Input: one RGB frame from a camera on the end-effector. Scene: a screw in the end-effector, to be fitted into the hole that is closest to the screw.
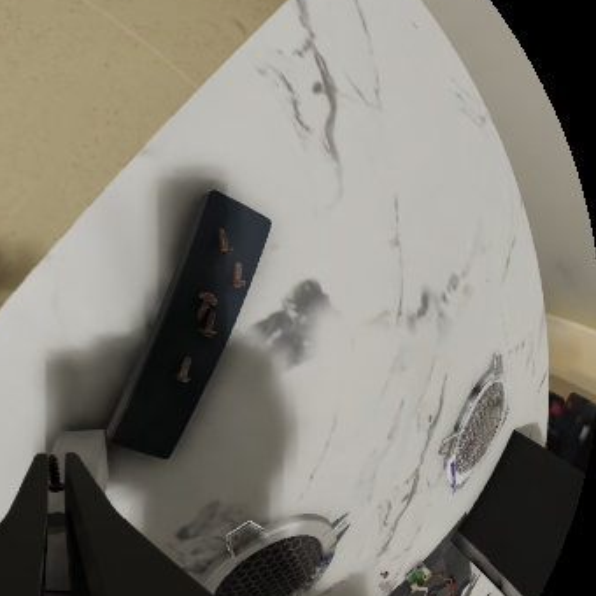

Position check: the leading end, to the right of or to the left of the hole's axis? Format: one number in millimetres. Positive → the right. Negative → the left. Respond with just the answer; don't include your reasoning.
+2.7

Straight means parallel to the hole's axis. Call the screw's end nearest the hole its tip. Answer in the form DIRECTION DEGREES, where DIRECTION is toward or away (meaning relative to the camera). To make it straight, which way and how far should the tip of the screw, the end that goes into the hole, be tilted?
away 20

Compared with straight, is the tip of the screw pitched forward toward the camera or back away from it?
The tip is pitched forward toward the camera.

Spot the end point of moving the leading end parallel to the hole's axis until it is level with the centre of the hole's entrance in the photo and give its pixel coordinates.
(64, 535)

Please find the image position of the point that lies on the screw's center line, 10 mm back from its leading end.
(52, 458)

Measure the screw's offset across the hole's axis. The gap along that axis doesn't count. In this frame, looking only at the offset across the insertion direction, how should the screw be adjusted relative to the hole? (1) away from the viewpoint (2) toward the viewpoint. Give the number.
1

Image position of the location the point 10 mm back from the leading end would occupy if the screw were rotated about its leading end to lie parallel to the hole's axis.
(52, 463)

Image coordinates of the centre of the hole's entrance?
(53, 522)

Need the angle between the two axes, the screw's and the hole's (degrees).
20
